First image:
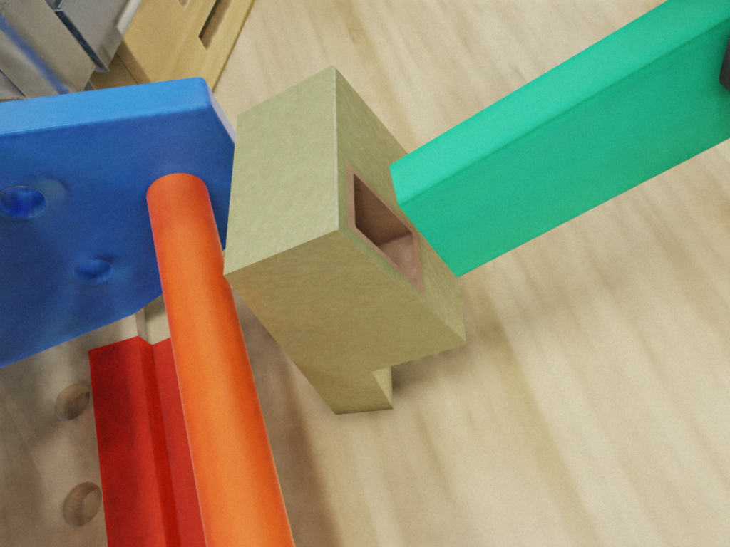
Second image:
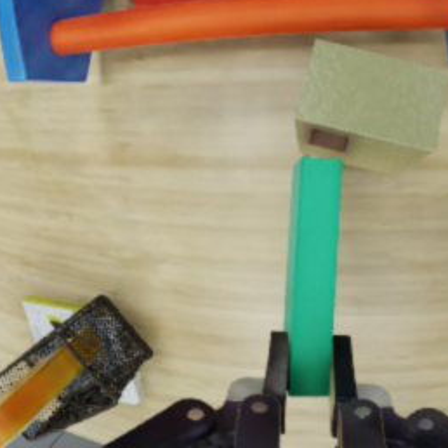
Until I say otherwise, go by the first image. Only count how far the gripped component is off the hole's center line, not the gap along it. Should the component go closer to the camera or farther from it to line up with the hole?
Farther
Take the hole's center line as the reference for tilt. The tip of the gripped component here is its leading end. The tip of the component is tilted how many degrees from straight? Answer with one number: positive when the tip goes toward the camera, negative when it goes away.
+7.2°
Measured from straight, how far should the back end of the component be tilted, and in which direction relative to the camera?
7.2°, toward the camera
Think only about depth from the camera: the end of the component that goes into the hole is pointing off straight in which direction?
Toward the camera
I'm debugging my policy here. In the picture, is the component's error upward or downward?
Downward
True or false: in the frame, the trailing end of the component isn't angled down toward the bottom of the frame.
True
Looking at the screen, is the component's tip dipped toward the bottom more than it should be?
Yes
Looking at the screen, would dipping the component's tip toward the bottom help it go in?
No
